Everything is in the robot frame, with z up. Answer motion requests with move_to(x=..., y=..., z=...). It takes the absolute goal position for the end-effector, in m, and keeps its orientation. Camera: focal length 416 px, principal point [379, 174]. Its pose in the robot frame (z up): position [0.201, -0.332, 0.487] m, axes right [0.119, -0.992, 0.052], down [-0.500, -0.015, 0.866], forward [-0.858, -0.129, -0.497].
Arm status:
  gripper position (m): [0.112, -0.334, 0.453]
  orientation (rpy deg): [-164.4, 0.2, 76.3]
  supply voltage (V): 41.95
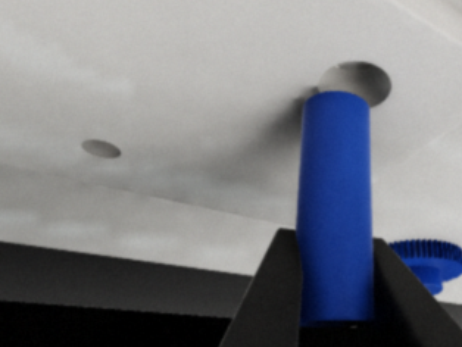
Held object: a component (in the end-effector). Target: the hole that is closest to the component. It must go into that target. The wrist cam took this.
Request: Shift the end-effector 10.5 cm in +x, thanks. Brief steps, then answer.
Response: Now at [0.112, -0.334, 0.453]
Move by [0.105, 0.000, 0.000]
x: 0.112 + 0.105 = 0.217
y: -0.334 + 0.000 = -0.334
z: 0.453 + 0.000 = 0.453
So: move_to(x=0.217, y=-0.334, z=0.453)
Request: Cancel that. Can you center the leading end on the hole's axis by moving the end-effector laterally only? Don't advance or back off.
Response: move_to(x=0.118, y=-0.338, z=0.453)
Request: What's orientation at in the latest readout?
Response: [-164.4, 0.2, 76.3]
